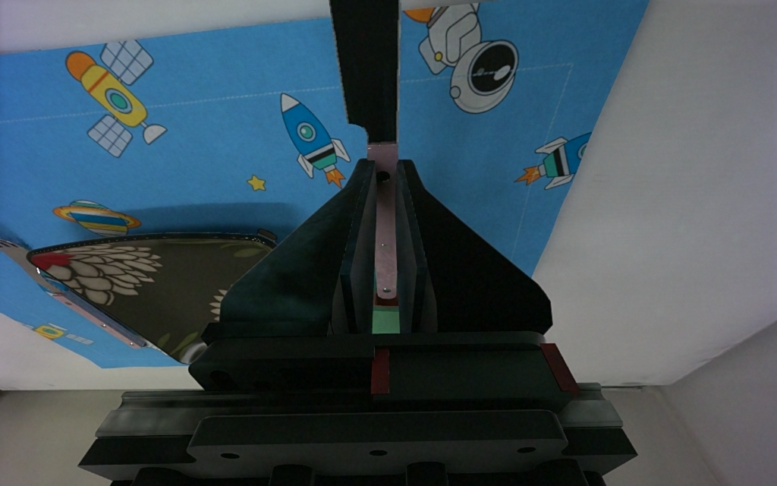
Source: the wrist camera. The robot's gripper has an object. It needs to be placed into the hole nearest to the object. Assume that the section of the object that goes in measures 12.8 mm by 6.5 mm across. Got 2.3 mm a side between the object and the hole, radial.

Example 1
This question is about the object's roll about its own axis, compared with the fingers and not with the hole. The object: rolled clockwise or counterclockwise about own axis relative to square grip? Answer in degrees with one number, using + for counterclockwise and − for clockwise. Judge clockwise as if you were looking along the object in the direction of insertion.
-2.7
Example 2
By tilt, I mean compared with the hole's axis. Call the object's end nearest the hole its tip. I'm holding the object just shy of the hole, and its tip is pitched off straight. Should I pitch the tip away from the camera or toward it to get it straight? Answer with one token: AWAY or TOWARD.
TOWARD
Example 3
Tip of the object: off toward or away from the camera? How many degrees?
Away, 8.0°
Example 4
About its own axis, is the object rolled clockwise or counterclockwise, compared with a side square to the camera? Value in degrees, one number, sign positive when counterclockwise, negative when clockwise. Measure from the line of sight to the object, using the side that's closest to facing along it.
-3.8
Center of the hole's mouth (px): [387, 299]
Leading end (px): [387, 295]
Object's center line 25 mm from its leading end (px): [386, 275]
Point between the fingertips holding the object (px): [384, 191]
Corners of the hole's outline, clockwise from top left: [376, 292], [400, 293], [400, 306], [374, 305]
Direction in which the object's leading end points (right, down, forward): [0.01, 0.63, 0.78]
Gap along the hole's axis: 2.7 mm
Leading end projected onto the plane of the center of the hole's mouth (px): [387, 297]
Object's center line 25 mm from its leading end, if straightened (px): [386, 271]
